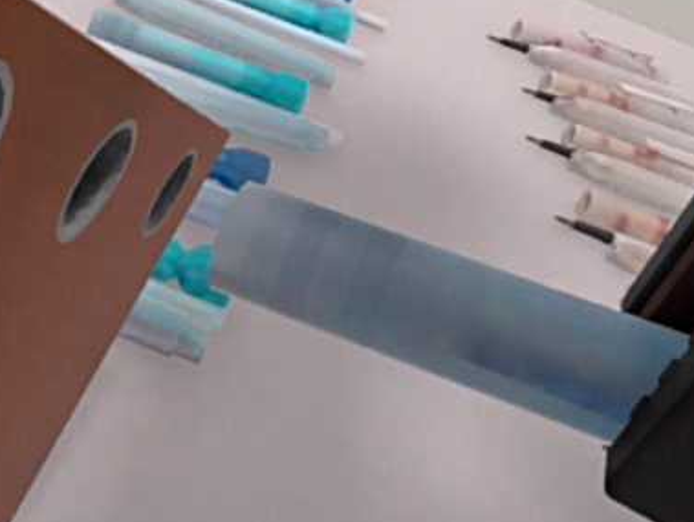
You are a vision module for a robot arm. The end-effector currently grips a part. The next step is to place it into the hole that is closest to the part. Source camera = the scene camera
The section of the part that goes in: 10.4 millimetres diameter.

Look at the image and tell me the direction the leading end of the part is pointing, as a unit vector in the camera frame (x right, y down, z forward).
[-0.91, -0.31, 0.26]

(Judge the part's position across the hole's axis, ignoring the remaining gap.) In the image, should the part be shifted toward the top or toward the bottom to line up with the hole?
Toward the bottom

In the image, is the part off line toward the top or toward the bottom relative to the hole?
Toward the top

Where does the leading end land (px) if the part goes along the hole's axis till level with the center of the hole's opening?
(105, 160)

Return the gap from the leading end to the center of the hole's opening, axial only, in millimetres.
14.0

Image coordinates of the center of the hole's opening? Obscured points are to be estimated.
(98, 181)

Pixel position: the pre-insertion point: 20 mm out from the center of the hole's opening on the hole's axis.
(278, 287)

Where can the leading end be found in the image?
(232, 234)

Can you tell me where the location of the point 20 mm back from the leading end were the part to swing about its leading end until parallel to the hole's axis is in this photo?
(424, 346)

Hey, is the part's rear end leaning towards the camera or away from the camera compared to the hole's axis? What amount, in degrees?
8° towards

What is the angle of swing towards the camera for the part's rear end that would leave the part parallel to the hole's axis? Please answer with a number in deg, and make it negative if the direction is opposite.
-8

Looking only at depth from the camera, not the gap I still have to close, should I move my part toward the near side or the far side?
Toward the far side.

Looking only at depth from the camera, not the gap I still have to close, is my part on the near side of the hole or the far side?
It's on the near side.

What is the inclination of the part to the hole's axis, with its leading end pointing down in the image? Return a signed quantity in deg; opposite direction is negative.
10

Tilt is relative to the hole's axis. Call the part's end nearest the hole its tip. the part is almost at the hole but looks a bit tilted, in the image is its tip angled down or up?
its tip is angled down.
